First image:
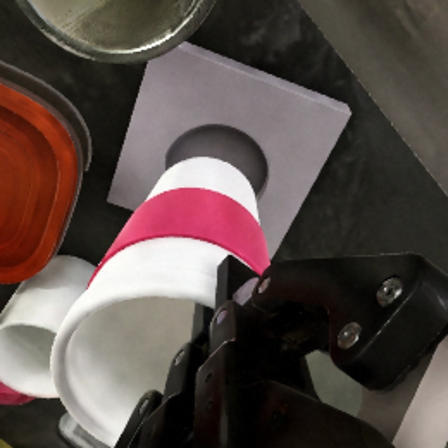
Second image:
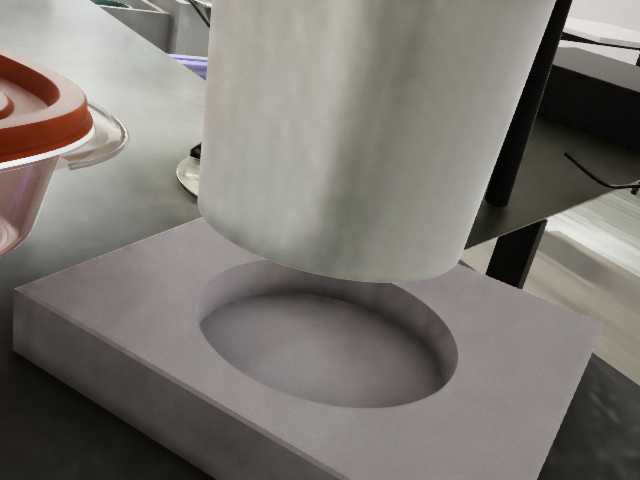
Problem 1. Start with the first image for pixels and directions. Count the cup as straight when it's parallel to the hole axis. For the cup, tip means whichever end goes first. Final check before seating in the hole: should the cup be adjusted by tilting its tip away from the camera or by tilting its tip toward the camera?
It should be adjusted by tilting its tip 4° toward the camera.
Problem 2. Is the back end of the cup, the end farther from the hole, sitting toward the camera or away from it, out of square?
Toward the camera
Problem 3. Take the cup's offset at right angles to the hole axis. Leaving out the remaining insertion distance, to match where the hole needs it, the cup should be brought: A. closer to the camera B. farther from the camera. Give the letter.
A
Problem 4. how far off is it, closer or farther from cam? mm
farther, 8 mm
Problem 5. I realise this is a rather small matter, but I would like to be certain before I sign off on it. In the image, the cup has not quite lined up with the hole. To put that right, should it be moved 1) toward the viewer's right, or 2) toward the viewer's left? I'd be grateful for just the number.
1
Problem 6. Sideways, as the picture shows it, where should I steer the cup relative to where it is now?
Further right
